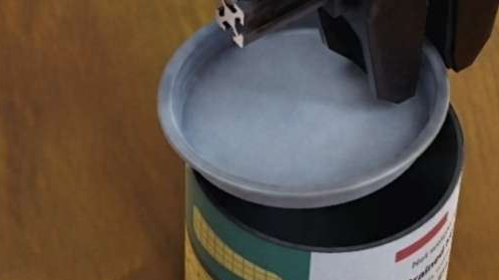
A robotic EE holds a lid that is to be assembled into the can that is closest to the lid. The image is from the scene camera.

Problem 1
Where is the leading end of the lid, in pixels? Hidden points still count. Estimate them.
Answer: (304, 116)
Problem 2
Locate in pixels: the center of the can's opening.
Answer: (325, 141)
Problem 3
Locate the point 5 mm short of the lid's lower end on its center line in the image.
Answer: (303, 101)
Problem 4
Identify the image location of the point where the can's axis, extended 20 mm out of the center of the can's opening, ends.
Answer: (329, 85)
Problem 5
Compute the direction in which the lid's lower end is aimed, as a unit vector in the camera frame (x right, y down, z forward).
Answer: [0.07, 0.71, 0.70]
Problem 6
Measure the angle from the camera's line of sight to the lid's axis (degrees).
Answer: 46°
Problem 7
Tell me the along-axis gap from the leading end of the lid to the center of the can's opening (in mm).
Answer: 6.5 mm
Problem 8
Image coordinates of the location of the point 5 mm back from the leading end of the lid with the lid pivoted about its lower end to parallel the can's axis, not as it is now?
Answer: (305, 102)
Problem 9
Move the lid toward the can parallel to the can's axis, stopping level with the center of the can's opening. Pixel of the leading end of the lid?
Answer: (303, 134)
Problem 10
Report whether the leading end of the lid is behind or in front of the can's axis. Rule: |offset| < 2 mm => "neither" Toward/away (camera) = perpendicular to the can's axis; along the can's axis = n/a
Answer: neither
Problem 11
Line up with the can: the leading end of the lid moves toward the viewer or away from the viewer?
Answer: toward
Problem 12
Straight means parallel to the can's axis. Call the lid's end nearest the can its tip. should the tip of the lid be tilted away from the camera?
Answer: yes
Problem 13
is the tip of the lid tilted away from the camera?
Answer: no
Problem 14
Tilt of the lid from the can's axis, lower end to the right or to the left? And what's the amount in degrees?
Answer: right, 5°
